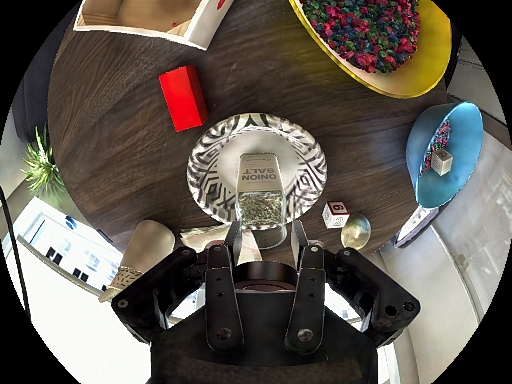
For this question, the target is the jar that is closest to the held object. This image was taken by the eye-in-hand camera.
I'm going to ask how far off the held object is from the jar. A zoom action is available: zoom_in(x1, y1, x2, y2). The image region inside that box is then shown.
zoom_in(220, 200, 330, 310)
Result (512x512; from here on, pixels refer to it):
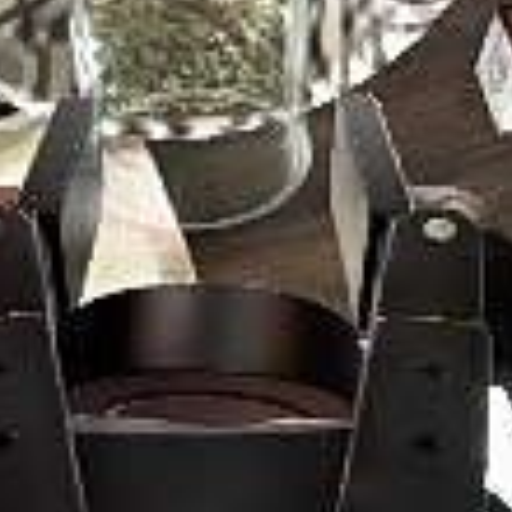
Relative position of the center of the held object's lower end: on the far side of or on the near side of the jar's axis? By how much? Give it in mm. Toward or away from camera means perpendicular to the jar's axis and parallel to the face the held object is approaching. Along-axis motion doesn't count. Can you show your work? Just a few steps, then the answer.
Leading end at [208, 354], jar at [195, 166]
Gap along the axis ≈ 33.1 mm
Pushed straight on, it lands at [199, 175]
Its miss has a component of 9.2 px to the far side
Scale that way ≈ 3.59 px/mm
Offset = 9.2 / 3.59 = 2.6 mm
Final answer: far side, 2.6 mm
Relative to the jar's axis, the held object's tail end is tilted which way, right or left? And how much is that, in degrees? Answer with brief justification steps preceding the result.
Leading end at [208, 354]
10 mm back along its center line: [205, 417]
If it were straight, that would be at [211, 417]
The difference has a component of 6.4 px left
At about 7.27 px/mm, that's 6.4 / 7.27 = 0.9 mm
Its tail end leans asin(0.9 / 10) = 5° that way, so its leading end points right
Final answer: left, 5°
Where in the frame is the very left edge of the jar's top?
[79, 171]
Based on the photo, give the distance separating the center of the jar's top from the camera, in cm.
13.9 cm
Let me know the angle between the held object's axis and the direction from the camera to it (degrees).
65°
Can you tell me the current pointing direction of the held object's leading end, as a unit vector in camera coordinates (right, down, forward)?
[0.07, -0.62, 0.78]
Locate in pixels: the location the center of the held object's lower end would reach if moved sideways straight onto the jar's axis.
[204, 347]
